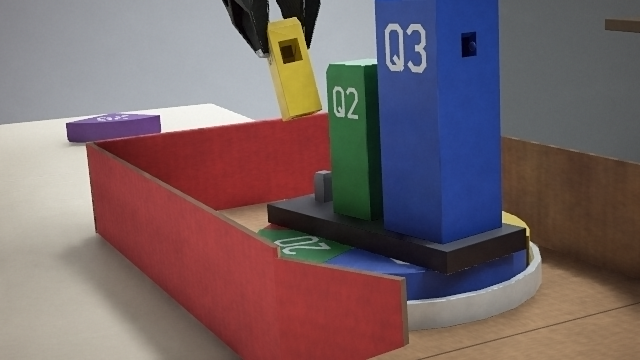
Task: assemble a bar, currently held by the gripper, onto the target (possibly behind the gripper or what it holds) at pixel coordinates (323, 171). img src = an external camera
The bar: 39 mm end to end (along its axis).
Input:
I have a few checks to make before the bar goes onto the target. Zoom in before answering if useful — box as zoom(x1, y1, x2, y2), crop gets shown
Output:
zoom(210, 60, 410, 260)
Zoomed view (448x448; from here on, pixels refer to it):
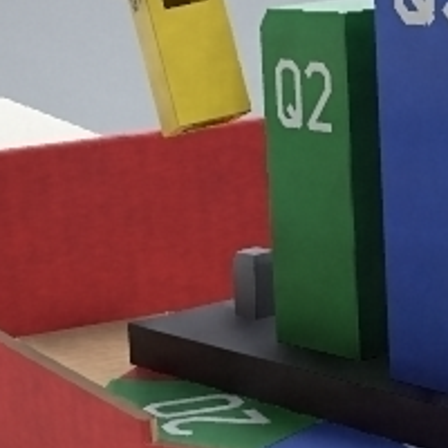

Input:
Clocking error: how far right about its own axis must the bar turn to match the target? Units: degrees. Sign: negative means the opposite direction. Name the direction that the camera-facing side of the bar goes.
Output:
22.1

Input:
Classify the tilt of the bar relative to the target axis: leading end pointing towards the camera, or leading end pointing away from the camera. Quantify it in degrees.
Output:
12.8° towards

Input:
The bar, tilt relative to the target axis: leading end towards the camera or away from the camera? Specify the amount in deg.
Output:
12.8° towards

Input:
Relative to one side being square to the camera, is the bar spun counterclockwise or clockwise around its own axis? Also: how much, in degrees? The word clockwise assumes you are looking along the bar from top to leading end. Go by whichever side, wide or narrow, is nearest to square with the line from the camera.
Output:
14.0° counterclockwise

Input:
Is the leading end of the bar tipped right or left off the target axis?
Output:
right
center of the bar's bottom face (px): [207, 124]
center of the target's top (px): [255, 250]
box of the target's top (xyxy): [233, 246, 277, 255]
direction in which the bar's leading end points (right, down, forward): [0.25, 0.97, -0.01]
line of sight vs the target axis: 78.4°
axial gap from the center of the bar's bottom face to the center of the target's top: 23.8 mm
